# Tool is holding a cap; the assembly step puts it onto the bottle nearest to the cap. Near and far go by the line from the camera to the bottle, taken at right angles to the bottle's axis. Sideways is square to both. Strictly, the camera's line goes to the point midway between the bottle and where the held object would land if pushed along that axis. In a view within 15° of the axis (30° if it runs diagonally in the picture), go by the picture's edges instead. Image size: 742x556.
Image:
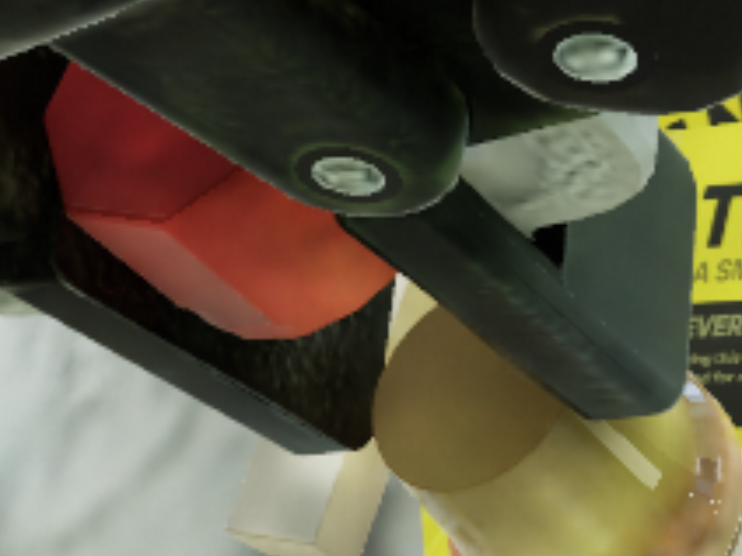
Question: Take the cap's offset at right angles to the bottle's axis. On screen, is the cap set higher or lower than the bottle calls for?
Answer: higher
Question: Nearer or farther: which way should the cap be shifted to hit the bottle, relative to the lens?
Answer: Nearer
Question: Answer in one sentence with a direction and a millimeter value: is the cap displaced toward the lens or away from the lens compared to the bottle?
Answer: It is displaced 4 mm away from the lens.
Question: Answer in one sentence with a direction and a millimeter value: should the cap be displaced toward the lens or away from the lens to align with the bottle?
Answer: It should be displaced 4 mm toward the lens.
